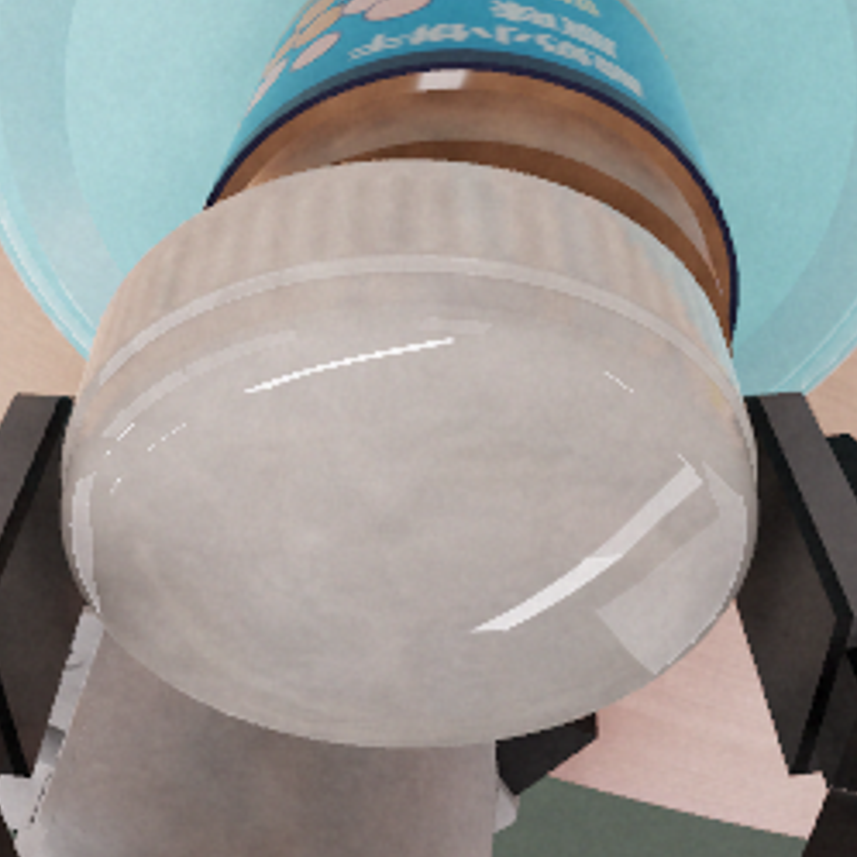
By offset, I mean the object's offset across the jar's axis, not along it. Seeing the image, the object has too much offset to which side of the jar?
The left

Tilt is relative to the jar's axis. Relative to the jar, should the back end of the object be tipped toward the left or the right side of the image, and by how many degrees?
Toward the left side, 4 degrees

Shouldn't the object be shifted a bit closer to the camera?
Yes

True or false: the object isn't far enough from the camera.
False

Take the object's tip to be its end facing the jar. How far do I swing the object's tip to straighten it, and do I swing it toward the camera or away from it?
6°, away from the camera

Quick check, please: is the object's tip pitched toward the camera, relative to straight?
Yes

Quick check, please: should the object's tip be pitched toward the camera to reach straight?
No
